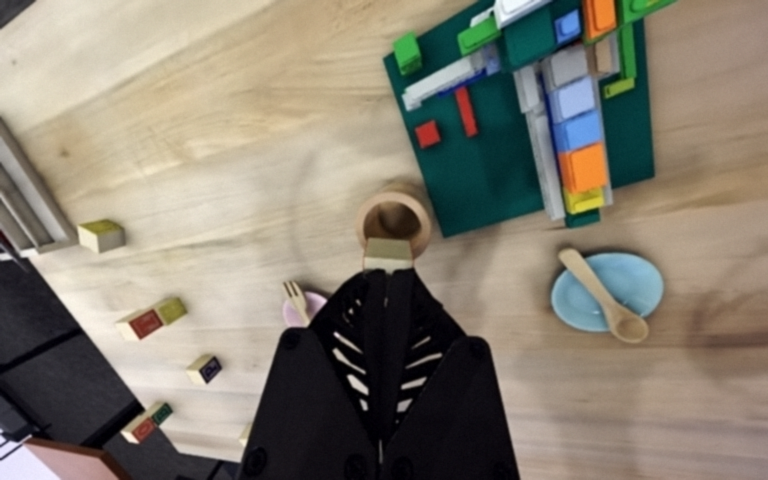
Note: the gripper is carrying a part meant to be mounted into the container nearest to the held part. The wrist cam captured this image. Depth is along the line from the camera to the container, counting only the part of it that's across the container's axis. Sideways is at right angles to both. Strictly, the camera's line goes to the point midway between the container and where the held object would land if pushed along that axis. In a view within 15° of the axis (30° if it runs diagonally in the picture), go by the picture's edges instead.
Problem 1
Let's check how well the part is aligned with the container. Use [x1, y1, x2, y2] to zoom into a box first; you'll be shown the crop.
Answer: [300, 190, 460, 350]
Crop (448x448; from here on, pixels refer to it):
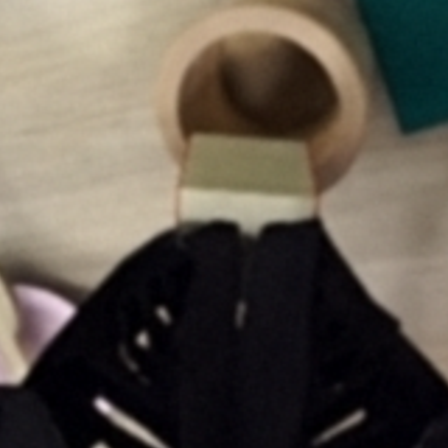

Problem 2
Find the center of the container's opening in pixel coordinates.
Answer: [256, 113]

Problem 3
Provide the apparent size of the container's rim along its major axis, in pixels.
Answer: 166 px

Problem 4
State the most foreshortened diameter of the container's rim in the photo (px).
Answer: 154 px

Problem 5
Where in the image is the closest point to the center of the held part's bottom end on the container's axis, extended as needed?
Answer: [247, 129]

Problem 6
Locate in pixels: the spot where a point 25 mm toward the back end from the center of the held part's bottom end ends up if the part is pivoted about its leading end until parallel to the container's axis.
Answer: [222, 234]

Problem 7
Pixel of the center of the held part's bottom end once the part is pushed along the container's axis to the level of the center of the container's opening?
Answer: [253, 169]

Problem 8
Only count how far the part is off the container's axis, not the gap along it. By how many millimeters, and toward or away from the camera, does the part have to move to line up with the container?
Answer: 14.9 mm toward the camera.

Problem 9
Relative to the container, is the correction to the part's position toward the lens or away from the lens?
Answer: Toward the lens

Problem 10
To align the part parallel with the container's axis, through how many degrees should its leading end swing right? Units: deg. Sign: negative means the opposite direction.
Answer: 11.2

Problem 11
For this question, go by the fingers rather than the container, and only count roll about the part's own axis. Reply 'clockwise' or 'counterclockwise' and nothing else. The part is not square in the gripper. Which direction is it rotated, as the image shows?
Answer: clockwise

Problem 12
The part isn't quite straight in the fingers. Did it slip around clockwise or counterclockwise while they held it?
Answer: It slipped around clockwise, 2.3 degrees.
